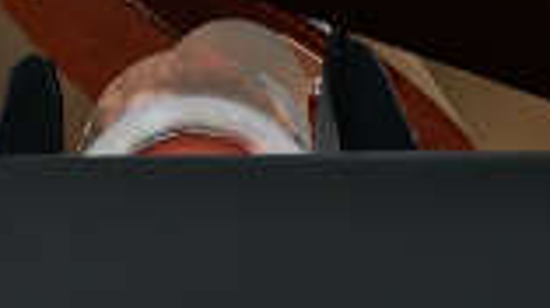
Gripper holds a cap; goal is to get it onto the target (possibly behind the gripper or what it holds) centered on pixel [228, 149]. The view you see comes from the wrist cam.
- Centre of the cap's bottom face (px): (189, 156)
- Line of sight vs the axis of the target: 13°

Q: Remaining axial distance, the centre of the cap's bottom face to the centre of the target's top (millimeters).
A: Unclear when looking along the axis: probably 0 to 10 mm. A look from the side would help.
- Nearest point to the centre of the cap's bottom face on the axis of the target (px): (228, 155)
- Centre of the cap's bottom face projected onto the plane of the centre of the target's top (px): (190, 150)

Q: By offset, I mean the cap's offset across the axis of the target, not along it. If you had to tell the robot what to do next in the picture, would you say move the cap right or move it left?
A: I'd say move it right.

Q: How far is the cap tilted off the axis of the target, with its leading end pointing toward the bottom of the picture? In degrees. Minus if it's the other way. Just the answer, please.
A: 4

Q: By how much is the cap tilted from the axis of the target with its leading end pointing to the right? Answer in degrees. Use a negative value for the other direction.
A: -3

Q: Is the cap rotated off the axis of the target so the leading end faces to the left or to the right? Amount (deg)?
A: Left, 3°
